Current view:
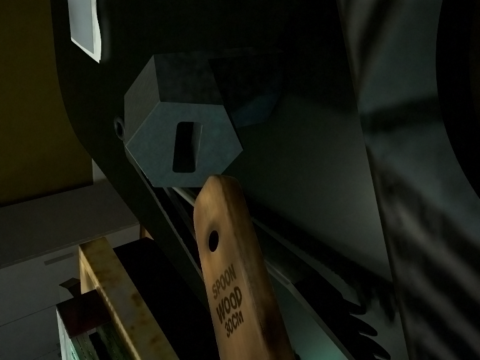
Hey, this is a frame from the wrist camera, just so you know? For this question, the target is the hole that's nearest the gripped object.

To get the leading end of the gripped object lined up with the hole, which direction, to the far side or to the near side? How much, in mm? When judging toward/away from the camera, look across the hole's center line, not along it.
Far side, 4.9 mm
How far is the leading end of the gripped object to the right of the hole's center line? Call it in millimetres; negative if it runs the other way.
5.5
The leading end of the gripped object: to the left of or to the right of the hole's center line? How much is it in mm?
Right, 5.5 mm
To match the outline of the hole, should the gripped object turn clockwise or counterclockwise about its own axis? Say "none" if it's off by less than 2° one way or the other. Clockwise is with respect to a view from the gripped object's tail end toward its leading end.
Counterclockwise
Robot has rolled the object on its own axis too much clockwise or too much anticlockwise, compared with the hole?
clockwise
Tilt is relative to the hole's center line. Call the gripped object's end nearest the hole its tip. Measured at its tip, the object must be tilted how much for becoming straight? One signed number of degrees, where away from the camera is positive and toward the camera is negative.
+7°
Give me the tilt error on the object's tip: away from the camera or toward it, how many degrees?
Toward the camera, 7°
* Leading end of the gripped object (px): (211, 186)
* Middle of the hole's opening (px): (186, 148)
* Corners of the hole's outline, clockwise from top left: (177, 121), (203, 122), (195, 172), (171, 172)
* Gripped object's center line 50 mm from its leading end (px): (249, 337)
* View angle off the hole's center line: 36°
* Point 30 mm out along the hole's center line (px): (197, 201)
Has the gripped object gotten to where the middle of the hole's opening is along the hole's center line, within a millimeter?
No
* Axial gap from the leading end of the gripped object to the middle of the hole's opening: 29.9 mm
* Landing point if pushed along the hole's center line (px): (198, 135)
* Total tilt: 7°
